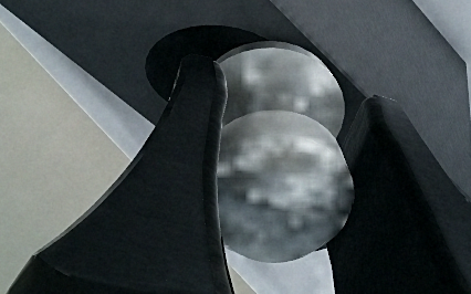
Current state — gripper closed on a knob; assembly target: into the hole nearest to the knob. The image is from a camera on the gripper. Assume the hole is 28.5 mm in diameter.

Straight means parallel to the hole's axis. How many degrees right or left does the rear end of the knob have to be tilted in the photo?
4.8° left.

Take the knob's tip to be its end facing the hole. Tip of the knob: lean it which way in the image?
Right

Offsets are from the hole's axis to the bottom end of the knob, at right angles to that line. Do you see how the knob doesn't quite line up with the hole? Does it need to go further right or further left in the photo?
It needs to go further left.

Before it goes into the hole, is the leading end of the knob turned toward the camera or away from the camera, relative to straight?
away

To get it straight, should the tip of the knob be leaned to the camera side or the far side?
Lean it 18.6° to the camera side.
